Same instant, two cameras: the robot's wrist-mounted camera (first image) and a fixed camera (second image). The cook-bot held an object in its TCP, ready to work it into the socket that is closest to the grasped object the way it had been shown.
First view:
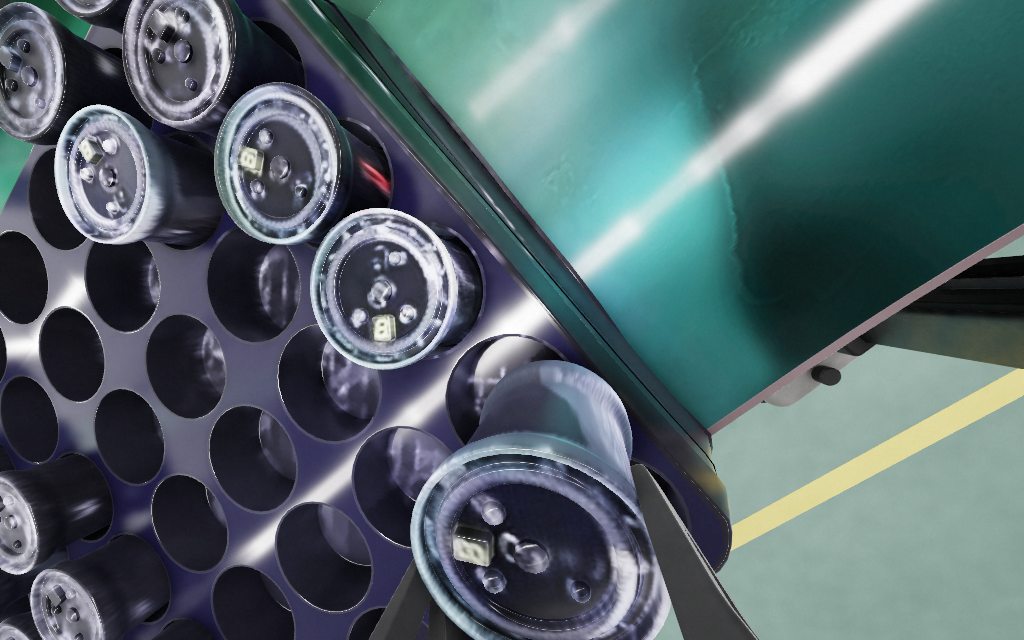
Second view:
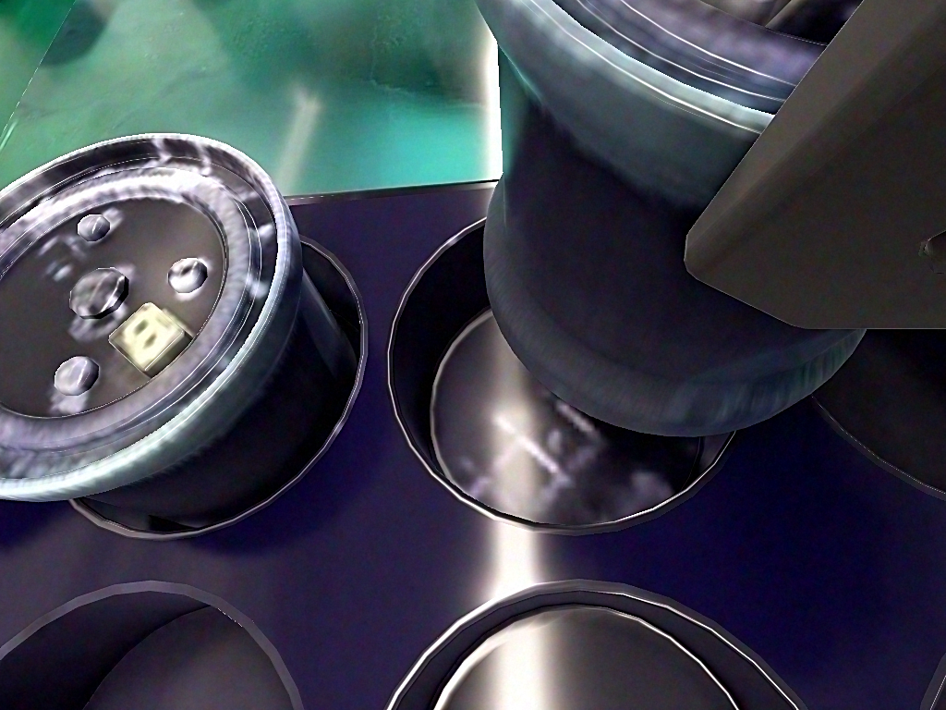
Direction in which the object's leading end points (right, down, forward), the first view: [0.22, -0.19, 0.96]
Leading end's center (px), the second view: (660, 267)
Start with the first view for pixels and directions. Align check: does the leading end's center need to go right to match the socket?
No
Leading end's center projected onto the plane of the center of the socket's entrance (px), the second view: (654, 287)
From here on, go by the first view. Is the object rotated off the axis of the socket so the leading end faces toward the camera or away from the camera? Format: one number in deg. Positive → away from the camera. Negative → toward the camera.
-6
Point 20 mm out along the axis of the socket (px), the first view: (502, 418)
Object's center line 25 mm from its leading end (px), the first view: (548, 458)
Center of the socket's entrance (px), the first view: (511, 403)
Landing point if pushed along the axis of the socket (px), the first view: (554, 420)
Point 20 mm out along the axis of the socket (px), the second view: (561, 291)
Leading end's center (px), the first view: (553, 426)
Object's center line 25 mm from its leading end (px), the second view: (698, 187)
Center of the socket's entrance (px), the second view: (560, 344)
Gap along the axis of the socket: 7.5 mm
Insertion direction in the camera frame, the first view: [0.20, -0.09, 0.98]
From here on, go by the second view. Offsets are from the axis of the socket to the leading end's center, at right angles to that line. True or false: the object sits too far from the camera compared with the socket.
True
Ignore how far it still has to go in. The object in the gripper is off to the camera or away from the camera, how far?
Away from the camera, 16.9 mm.
